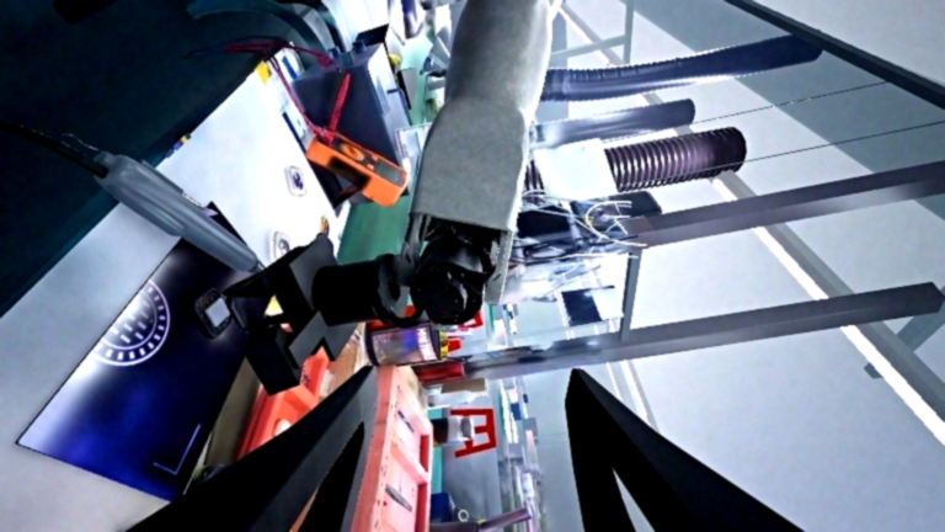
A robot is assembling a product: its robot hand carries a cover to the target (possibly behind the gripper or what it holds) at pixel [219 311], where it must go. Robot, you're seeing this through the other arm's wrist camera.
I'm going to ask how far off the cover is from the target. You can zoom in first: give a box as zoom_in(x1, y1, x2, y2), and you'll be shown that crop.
zoom_in(190, 250, 320, 380)
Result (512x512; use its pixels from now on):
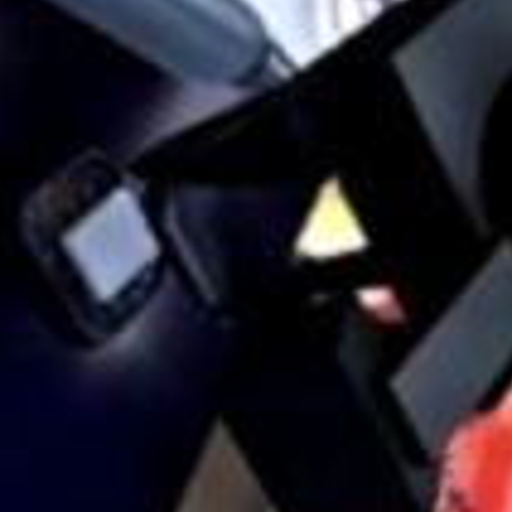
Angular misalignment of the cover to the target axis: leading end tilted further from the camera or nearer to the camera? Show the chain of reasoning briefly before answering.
Leading end at [206, 231]
10 mm back along its center line: [244, 223]
If it were straight, that would be at [242, 225]
The difference has a component of 2.0 px further from the camera
At about 2.74 px/mm, that's 2.0 / 2.74 = 0.7 mm
Its rear end leans asin(0.7 / 10) = 4° that way, so its leading end points nearer to the camera
So: nearer
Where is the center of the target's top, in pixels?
[119, 242]
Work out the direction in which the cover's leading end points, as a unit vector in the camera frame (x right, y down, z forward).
[-0.97, 0.22, 0.04]
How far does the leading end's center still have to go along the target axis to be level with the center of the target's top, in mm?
26.5 mm
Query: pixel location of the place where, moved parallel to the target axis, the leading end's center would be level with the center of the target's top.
[111, 249]
